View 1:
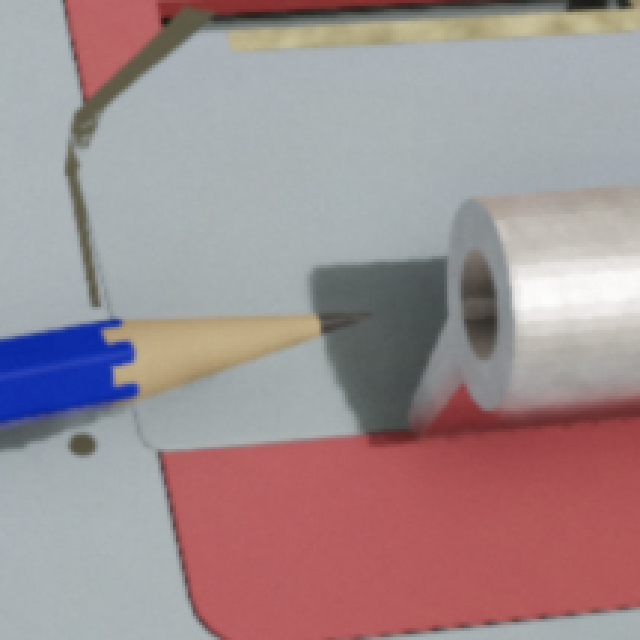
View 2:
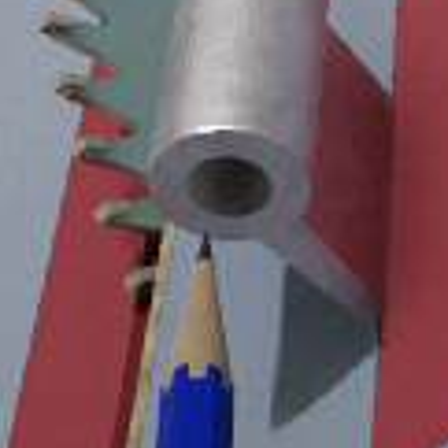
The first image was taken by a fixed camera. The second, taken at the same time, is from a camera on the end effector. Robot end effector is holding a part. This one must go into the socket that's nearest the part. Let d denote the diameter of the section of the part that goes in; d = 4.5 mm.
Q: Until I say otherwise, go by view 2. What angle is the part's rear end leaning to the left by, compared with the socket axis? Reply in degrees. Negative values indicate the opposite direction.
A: -3
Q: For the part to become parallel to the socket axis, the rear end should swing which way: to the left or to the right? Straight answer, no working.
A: left
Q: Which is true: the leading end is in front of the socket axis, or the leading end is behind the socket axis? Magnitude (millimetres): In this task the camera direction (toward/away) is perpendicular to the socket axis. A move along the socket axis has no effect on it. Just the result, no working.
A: in front, 4.2 mm
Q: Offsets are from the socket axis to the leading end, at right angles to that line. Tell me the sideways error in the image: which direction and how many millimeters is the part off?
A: Left, 1.7 mm
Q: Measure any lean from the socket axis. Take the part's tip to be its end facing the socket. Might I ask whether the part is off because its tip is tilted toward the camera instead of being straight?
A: No
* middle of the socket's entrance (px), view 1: x=479, y=305
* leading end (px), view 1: x=371, y=314
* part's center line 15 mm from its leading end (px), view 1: x=185, y=349
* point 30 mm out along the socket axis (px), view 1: x=106, y=339
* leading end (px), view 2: x=206, y=233
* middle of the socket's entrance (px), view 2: x=229, y=187
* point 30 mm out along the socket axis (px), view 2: x=197, y=431
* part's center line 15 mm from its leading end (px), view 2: x=199, y=347
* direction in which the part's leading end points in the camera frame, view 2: [-0.06, -0.51, 0.86]
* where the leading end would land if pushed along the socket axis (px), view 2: x=216, y=157
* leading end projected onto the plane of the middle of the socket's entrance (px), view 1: x=497, y=303
